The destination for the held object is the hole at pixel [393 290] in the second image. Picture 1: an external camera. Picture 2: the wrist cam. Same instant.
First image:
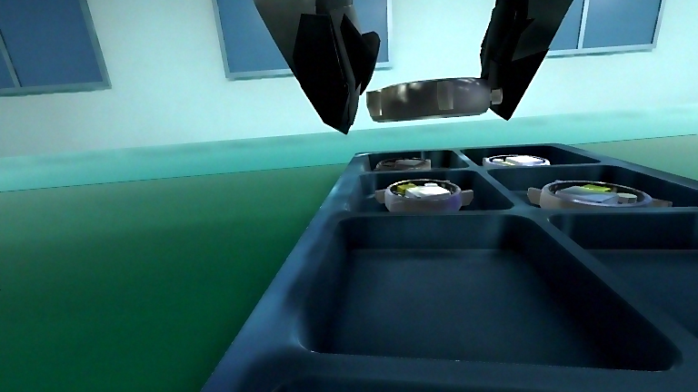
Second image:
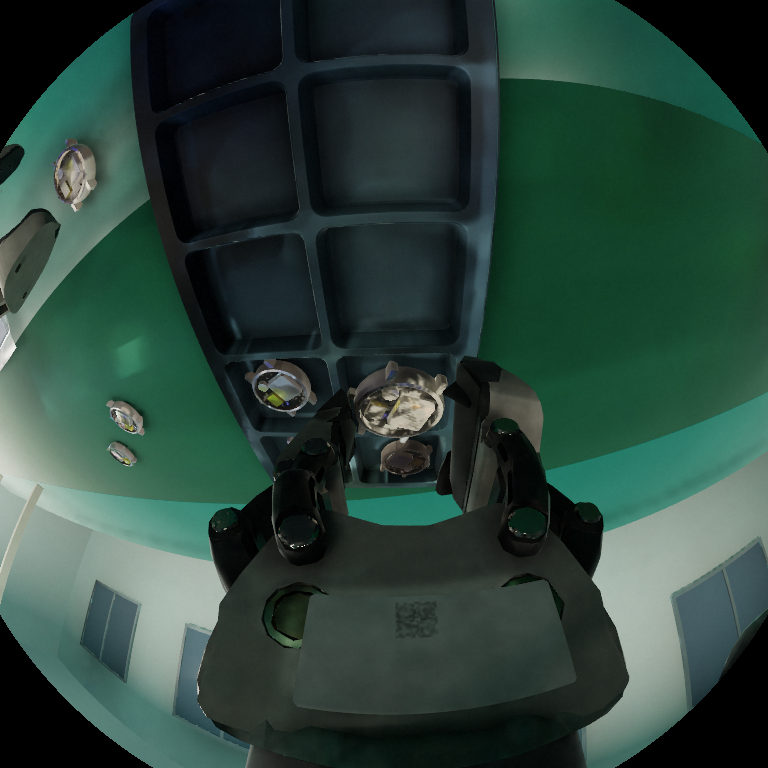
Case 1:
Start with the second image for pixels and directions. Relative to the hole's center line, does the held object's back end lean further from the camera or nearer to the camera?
Further

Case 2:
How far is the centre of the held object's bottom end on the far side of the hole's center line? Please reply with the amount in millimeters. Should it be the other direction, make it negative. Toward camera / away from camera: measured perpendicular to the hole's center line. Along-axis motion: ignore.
33

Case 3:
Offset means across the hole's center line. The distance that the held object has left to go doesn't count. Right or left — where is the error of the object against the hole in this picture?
Right

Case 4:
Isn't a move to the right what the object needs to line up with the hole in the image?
No

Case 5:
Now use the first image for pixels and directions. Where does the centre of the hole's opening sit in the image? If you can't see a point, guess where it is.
[443, 260]

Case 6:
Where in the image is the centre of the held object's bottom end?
[427, 119]

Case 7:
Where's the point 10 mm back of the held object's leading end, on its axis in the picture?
[426, 86]

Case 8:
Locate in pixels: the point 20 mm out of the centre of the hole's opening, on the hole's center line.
[445, 186]

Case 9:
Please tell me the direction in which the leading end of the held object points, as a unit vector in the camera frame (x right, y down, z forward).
[0.07, 0.97, 0.23]

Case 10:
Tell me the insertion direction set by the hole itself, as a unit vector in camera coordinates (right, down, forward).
[0.07, 0.95, 0.30]

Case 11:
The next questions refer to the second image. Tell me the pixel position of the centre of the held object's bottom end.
[398, 395]

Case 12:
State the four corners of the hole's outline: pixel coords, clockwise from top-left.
[314, 229], [467, 223], [457, 345], [333, 348]

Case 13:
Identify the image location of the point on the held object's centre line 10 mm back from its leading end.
[399, 414]

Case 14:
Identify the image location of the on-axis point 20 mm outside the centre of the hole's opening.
[394, 311]

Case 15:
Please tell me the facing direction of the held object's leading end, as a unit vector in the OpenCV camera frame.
[0.00, -0.72, 0.69]

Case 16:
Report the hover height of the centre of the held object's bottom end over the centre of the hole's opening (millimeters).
33 mm

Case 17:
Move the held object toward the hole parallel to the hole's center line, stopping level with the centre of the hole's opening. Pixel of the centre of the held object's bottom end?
[397, 349]

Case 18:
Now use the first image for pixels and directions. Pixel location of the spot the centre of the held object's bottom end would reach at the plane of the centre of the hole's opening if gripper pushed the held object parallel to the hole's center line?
[426, 213]

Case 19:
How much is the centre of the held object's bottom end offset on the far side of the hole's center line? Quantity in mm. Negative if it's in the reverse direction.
33

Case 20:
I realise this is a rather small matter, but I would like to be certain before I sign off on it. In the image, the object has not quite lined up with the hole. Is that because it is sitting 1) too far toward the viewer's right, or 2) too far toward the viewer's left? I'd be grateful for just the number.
2

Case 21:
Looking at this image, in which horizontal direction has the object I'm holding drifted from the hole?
To the left.
